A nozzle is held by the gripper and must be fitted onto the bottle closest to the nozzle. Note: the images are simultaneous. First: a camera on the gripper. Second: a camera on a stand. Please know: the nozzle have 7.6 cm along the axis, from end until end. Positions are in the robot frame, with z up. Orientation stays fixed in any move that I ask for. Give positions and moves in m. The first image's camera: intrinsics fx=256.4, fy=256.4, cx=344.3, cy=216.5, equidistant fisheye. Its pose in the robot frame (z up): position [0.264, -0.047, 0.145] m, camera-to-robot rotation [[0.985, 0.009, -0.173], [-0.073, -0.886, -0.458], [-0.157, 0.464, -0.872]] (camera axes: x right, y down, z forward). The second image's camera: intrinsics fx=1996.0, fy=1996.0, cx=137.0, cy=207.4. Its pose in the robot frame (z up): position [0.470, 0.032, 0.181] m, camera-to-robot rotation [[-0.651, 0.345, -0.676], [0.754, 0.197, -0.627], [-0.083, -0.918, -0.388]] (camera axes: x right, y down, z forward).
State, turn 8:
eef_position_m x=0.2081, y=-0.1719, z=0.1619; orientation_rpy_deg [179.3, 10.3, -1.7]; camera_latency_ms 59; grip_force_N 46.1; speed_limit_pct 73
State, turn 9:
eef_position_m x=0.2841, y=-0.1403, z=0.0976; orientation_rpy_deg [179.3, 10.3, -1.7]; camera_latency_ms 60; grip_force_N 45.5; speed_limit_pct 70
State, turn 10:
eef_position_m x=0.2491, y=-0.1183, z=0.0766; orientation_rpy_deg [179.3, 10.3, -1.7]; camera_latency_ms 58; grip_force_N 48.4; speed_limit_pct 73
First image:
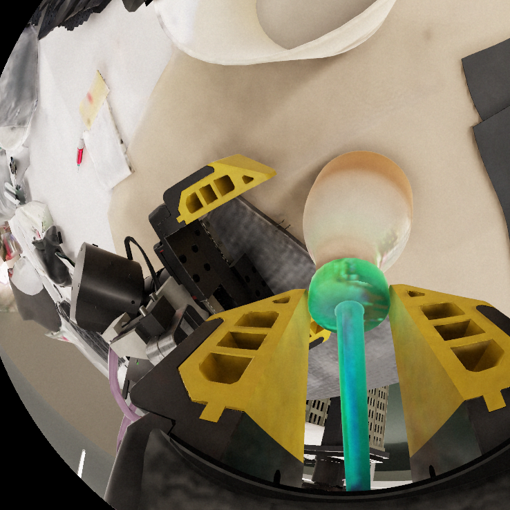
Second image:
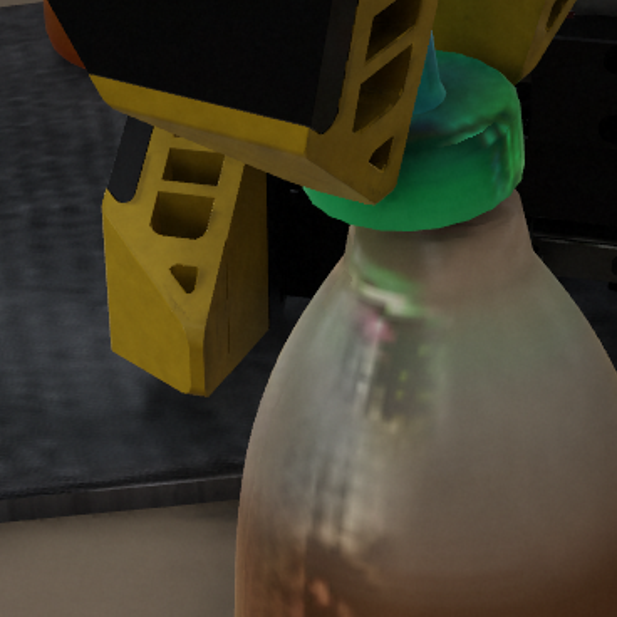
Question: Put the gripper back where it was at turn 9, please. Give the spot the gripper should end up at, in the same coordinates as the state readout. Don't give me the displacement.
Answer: x=0.2841, y=-0.1403, z=0.0976
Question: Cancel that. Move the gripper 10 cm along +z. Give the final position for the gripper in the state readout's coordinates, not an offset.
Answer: x=0.2491, y=-0.1183, z=0.1766
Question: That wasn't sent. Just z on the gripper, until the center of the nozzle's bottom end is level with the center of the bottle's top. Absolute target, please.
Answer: x=0.2491, y=-0.1183, z=0.0716
